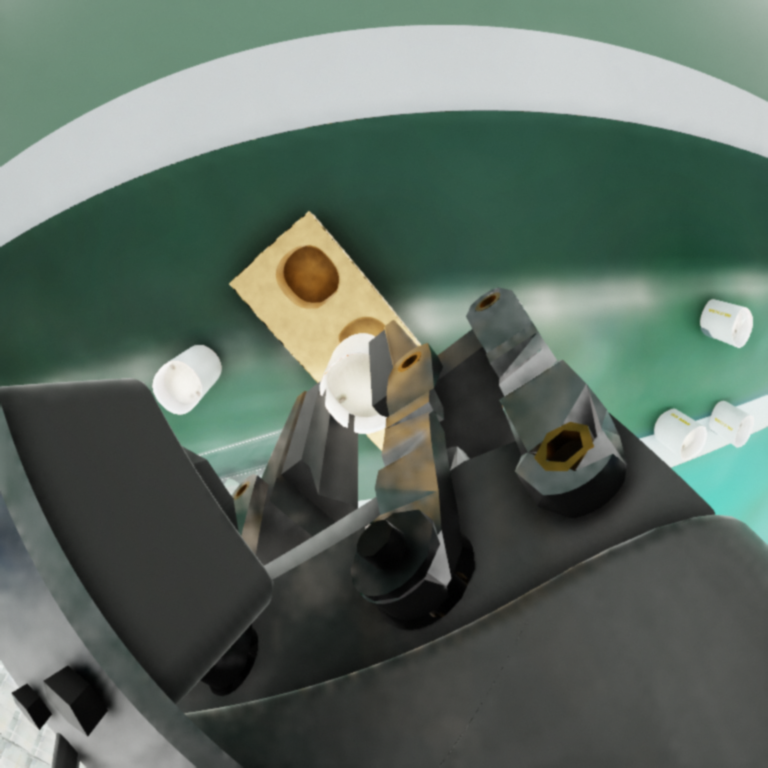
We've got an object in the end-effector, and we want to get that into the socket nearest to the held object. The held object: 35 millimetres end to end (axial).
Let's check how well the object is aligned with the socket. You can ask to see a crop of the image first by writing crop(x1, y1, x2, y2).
crop(300, 260, 440, 400)
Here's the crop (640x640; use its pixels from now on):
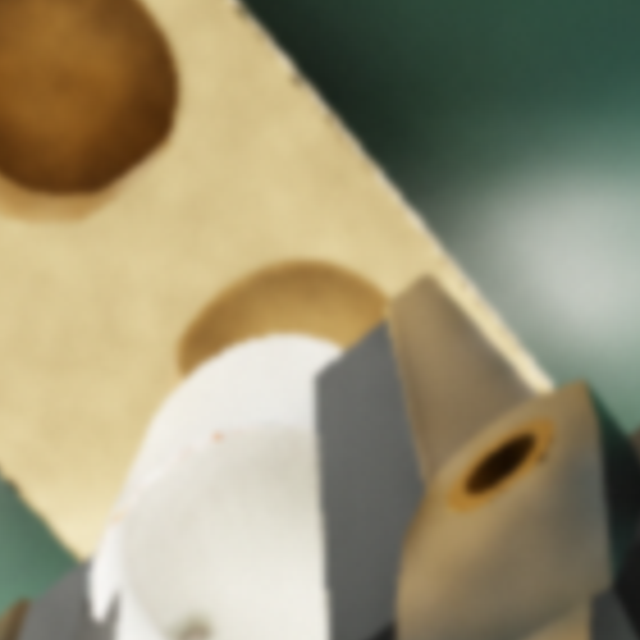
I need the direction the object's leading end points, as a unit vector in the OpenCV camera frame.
[-0.03, -0.32, 0.95]
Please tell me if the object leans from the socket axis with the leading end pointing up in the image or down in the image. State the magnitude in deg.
1.4 degrees down
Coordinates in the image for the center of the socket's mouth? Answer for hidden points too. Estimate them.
[310, 401]
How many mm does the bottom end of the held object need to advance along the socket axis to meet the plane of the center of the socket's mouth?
Hard to tell when looking along the axis: probably 18 to 39 mm. A side view would help.
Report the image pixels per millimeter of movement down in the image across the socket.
8.8
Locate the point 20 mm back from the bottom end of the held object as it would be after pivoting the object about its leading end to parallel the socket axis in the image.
[305, 560]
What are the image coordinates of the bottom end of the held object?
[298, 489]
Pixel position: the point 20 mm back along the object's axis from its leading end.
[294, 555]
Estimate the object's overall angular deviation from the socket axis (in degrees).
2.9
